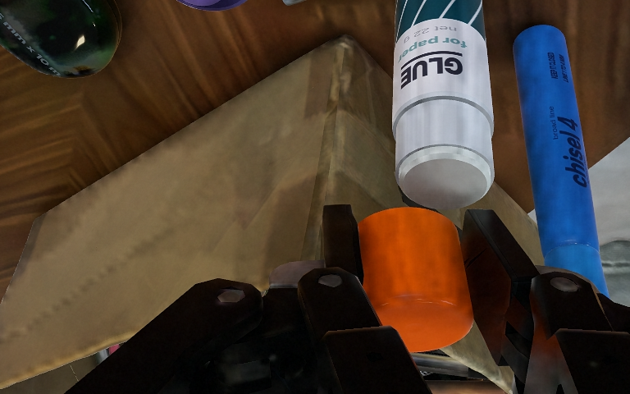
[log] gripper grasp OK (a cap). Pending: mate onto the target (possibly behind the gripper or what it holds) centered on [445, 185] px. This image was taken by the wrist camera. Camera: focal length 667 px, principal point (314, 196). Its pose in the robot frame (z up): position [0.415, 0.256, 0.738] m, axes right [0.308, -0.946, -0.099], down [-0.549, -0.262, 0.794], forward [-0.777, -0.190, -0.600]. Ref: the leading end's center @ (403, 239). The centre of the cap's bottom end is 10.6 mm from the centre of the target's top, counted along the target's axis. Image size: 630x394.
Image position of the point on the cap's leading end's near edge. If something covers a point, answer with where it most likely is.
(401, 205)
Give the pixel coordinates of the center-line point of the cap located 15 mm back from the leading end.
(408, 290)
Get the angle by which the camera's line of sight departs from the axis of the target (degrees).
52
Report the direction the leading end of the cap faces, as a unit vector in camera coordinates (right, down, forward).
[0.00, -0.78, 0.63]
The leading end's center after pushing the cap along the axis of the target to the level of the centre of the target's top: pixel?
(403, 205)
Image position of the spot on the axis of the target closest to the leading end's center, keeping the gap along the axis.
(446, 220)
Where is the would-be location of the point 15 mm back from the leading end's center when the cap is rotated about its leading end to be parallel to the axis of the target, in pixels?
(401, 291)
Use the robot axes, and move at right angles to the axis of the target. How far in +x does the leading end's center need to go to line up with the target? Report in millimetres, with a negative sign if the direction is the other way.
12.1
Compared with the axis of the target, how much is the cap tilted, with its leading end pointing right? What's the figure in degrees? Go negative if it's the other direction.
-6
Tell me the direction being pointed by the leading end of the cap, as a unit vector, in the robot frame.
[-0.06, 0.09, -0.99]
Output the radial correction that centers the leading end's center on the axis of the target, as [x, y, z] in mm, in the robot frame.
[12.1, -5.9, 0.0]
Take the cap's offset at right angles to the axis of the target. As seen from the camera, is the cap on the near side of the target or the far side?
far
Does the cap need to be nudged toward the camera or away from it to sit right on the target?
Toward it
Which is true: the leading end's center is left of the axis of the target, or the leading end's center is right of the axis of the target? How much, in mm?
10.5 mm left
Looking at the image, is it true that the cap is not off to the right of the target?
Yes
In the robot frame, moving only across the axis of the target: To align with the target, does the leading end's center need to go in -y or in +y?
-y
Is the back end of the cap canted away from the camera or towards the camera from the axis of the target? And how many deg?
1° towards
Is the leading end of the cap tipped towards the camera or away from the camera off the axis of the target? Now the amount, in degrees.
1° away
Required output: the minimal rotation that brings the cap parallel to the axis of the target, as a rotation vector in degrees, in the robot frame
[-5, -4, 0]
